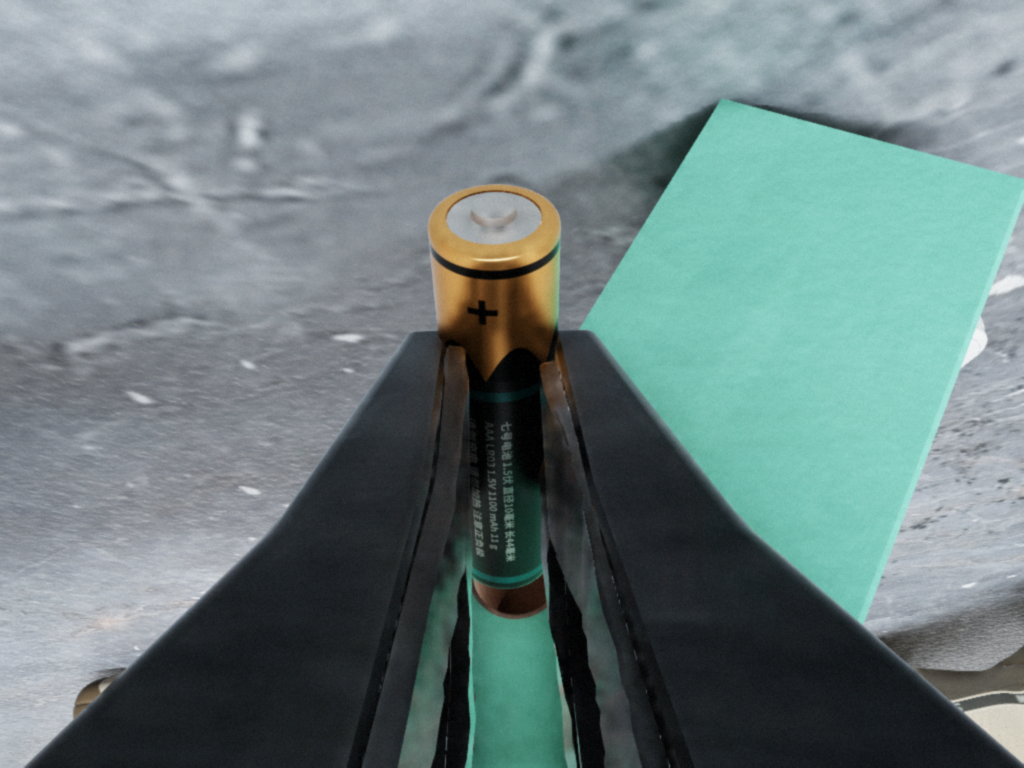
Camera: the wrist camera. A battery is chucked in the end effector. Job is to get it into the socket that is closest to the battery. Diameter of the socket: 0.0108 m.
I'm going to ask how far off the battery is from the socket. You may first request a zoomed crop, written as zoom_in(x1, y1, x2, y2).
zoom_in(210, 230, 740, 760)
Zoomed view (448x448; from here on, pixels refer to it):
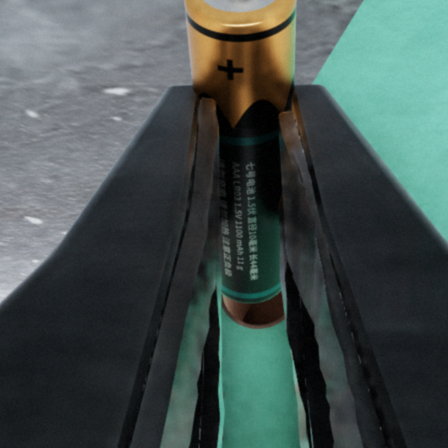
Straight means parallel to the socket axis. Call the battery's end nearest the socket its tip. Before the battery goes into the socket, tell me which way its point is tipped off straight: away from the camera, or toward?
Toward
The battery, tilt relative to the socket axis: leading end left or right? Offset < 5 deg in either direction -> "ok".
left
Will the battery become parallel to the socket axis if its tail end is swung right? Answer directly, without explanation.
no
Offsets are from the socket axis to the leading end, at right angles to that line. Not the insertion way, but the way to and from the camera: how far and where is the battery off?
1.9 mm too close to the camera
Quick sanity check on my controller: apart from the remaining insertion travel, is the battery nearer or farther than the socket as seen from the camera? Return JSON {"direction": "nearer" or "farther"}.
{"direction": "nearer"}
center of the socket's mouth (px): (259, 288)
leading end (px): (250, 273)
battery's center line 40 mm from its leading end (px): (241, 20)
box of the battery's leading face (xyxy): [211, 241, 289, 306]
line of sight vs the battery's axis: 35 deg
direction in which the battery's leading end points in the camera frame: [0.02, 0.72, 0.69]
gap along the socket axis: 11.1 mm
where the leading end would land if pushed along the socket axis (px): (260, 301)
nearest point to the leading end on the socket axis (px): (248, 259)
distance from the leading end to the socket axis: 2.0 mm
